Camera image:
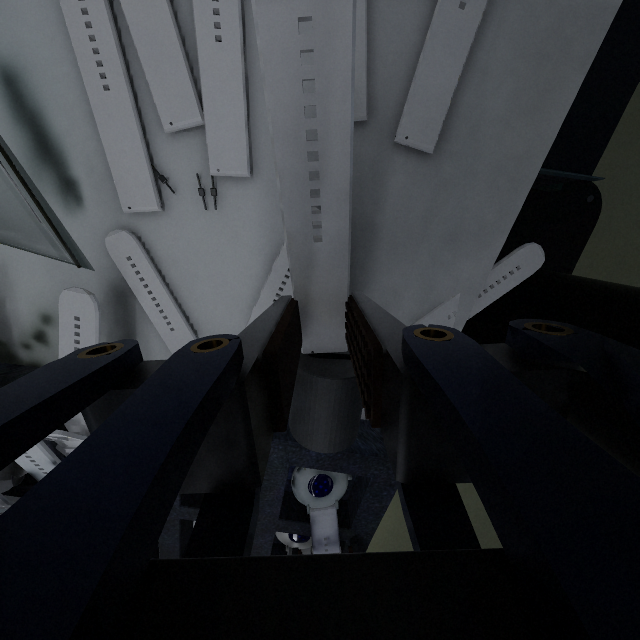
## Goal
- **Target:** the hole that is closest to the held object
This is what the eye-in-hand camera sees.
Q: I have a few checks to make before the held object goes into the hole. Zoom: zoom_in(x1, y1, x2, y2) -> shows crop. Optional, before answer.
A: zoom_in(210, 160, 430, 380)
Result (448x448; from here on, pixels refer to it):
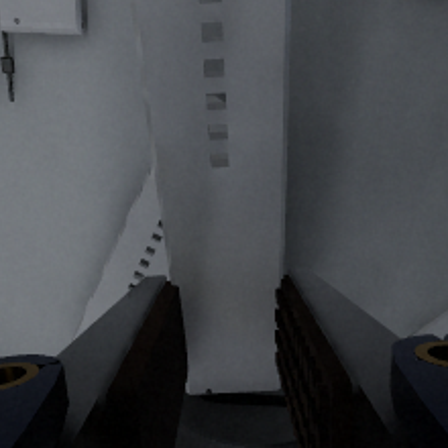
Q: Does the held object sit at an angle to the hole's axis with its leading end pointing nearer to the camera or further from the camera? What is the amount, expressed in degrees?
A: 20 degrees further
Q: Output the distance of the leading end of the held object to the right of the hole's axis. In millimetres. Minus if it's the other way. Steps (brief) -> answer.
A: Leading end at (233, 389), hole at (247, 399)
Gap along the axis ≈ 2.8 mm
Pushed straight in, it lands at (232, 400)
Its miss has a component of 15.3 px to the left
Scale that way ≈ 4.24 px/mm
Offset = 15.3 / 4.24 = 3.6 mm
=> -3.6
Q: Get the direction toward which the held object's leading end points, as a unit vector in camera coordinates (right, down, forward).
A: [0.05, 0.76, 0.65]
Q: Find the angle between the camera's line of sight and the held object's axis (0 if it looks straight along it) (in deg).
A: 42
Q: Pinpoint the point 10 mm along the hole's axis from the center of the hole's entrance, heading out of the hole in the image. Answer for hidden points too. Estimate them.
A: (252, 361)
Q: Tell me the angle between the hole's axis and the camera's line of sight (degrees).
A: 61
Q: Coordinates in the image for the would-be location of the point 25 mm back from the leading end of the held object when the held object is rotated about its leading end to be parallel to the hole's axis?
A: (243, 286)
